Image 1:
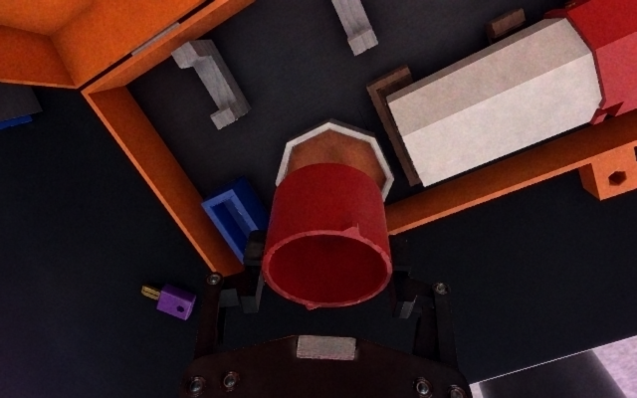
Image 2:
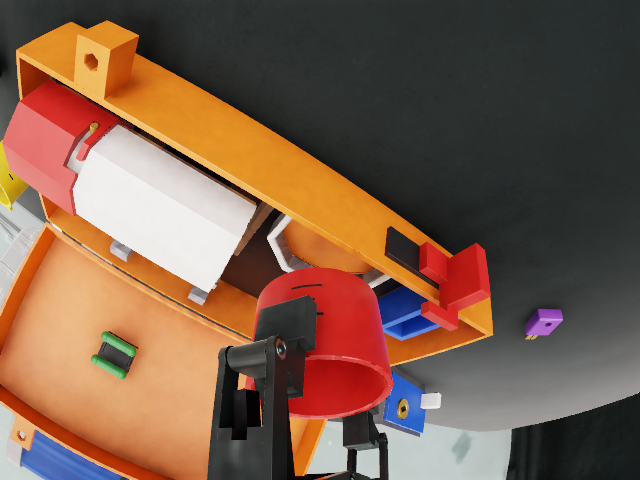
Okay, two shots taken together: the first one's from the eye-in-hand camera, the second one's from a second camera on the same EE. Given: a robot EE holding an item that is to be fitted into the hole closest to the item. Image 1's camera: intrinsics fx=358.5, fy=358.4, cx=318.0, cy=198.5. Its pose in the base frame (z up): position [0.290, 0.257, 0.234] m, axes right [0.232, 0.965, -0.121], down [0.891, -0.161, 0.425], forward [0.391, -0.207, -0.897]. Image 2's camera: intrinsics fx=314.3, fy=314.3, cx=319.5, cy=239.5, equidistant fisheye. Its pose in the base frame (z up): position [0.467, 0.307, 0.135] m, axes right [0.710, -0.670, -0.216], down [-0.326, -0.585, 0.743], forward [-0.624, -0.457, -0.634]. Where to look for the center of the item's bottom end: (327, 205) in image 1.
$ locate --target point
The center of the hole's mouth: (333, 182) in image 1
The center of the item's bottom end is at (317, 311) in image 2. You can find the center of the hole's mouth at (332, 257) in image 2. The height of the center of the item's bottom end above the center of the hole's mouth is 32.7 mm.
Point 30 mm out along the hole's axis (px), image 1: (328, 203)
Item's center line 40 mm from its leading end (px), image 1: (326, 270)
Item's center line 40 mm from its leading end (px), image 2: (319, 389)
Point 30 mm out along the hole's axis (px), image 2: (319, 306)
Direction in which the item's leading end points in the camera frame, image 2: [-0.02, -0.59, 0.80]
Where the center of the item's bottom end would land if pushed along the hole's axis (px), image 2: (331, 257)
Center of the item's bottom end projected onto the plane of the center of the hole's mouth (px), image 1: (333, 181)

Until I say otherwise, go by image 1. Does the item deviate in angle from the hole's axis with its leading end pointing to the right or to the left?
Left

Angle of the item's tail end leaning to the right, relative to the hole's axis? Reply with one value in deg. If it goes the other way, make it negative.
8

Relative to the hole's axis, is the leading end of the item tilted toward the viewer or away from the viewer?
Toward

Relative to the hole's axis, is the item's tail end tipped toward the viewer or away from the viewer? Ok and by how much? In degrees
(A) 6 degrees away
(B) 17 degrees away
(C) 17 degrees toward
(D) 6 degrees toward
B
